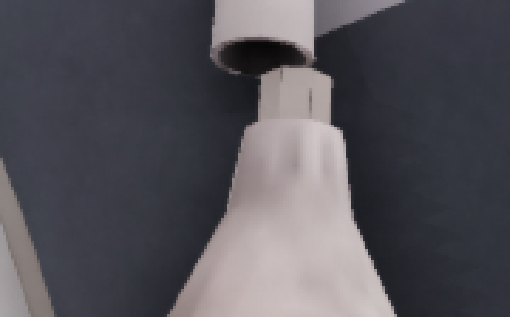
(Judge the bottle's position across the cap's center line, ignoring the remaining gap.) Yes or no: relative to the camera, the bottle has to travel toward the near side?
Yes
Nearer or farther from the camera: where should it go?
nearer
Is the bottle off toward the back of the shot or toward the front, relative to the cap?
Toward the back
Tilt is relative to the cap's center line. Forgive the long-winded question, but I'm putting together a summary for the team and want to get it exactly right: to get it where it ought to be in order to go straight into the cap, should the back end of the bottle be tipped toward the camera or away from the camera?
Away
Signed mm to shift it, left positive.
5.3 mm
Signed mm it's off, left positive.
-5.3 mm
